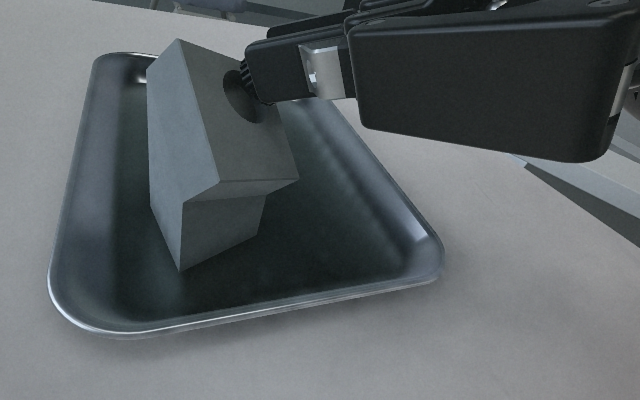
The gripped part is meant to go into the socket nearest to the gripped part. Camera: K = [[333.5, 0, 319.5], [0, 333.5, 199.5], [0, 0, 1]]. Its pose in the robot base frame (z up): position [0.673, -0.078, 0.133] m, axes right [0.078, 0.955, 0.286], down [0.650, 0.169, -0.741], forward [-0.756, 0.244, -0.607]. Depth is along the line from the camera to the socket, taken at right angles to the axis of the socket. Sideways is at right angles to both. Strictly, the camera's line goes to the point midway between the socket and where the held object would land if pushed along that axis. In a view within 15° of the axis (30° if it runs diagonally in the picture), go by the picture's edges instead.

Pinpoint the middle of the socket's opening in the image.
(246, 96)
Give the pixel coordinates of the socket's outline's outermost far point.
(259, 87)
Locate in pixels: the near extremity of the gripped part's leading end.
(247, 90)
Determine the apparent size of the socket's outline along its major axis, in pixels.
62
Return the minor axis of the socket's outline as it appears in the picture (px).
33
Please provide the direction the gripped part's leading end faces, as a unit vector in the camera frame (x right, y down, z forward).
[-0.81, 0.31, 0.50]
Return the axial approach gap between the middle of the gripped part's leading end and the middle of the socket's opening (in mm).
2.9
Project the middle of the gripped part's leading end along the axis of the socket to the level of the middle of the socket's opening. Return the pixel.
(253, 86)
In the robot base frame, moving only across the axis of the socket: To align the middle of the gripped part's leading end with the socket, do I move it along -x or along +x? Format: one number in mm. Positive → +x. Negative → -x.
+8.8
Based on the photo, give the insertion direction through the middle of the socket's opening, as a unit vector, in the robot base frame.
[-0.26, -0.56, -0.78]
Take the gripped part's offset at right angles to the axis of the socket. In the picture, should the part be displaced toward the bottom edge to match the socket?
Yes
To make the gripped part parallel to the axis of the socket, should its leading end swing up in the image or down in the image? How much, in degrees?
1.6° down
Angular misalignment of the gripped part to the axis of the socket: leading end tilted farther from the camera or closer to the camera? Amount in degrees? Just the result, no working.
1.6° closer
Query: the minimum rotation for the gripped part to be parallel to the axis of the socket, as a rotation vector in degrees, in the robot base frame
[2, 1, -1]
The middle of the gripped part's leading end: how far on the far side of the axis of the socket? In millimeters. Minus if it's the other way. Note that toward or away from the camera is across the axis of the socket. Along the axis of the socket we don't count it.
+9.0
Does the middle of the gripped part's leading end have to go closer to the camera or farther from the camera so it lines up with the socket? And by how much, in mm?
9.0 mm closer
